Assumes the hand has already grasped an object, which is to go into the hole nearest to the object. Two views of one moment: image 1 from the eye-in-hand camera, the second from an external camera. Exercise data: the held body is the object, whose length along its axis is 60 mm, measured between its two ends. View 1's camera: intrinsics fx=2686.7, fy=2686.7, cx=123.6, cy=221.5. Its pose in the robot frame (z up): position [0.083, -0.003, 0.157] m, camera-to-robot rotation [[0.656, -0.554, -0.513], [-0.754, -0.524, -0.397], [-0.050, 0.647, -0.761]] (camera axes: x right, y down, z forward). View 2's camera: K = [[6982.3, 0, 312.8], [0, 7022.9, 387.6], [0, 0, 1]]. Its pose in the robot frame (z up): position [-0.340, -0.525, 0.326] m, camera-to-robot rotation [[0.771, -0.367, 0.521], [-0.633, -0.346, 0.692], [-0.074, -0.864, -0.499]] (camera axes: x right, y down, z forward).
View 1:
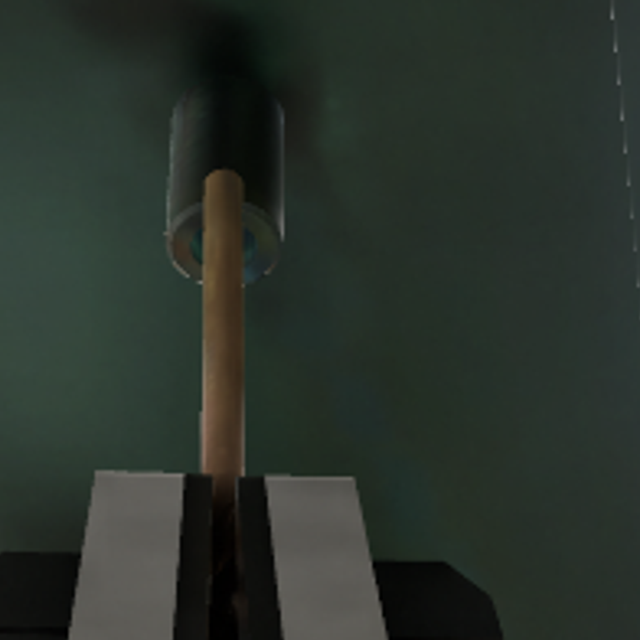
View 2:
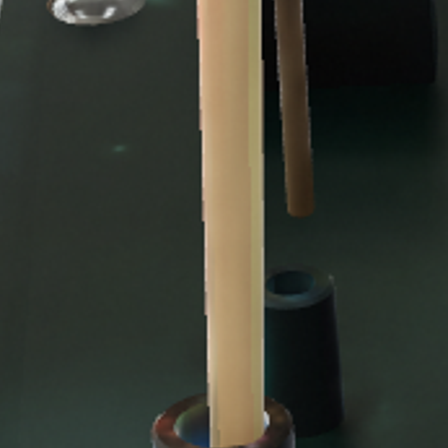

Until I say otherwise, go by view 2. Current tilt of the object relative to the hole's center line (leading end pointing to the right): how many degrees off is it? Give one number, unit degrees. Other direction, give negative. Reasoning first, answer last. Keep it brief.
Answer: Leading end at (301, 211)
20 mm back along its center line: (288, 16)
If it were straight, that would be at (284, 16)
The difference has a component of 4.1 px to the right
At about 11.09 px/mm, that's 4.1 / 11.09 = 0.4 mm
Its rear end leans asin(0.4 / 20) = 1° that way, so its leading end points to the left
Answer: -1

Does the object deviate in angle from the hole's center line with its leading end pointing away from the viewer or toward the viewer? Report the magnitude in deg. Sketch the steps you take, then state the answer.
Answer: Leading end at (301, 211)
20 mm back along its center line: (288, 16)
If it were straight, that would be at (284, 16)
The difference has a component of 0.5 px toward the viewer
At about 5.05 px/mm, that's 0.5 / 5.05 = 0.1 mm
Its rear end leans asin(0.1 / 20) = 0° that way
Answer: 0°

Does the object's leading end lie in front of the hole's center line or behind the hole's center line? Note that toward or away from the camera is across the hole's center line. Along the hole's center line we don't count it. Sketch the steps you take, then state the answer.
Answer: View 2: leading end at (301, 211), hole at (290, 283)
View 1: leading end at (223, 181), hole at (224, 247)
Let g be the gap along the axis, d the offset away from view 2's camera, and s the offset to the right in view 2
s ≈ 1.5 mm
In view 2 it looks 6.4 mm out along the axis: 0.87 g + 0.49 d = 6.4
In view 1 it looks -4.3 mm out along the axis: 0.65 g - 0.74 d - 0.16 s = -4.3
Solving: g = 2.9 mm, d = 8.0 mm
Answer: Behind
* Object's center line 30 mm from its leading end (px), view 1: (222, 518)
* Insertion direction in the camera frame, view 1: [0.05, -0.65, 0.76]
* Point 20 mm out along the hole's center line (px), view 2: (273, 87)
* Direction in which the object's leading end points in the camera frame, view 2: [0.05, 0.86, 0.50]
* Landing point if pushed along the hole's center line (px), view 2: (303, 239)
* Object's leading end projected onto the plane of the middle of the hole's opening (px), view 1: (224, 154)

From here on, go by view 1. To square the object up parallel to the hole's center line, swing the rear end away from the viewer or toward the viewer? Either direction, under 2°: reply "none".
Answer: none
